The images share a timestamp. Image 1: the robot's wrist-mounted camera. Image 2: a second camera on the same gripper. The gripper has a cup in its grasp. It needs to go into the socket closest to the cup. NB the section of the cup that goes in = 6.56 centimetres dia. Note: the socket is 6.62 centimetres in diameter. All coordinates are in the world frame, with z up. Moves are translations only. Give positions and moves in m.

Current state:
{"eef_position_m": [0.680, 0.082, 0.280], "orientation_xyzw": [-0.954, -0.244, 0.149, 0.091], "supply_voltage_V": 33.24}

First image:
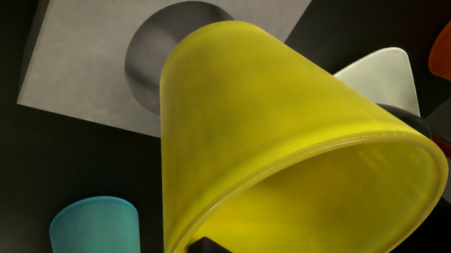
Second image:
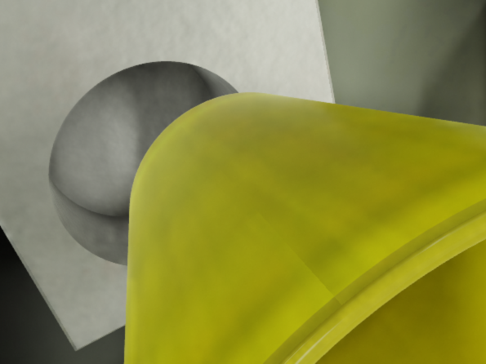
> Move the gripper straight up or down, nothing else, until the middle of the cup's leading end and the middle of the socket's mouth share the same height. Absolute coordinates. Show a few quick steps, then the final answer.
Now at [0.680, 0.082, 0.280]
Move by [0.000, 0.000, -0.033]
x: 0.680 + 0.000 = 0.680
y: 0.082 + 0.000 = 0.082
z: 0.280 - 0.033 = 0.247
Final answer: [0.680, 0.082, 0.247]
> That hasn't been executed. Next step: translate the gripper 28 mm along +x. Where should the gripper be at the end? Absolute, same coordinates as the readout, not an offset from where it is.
[0.708, 0.082, 0.280]
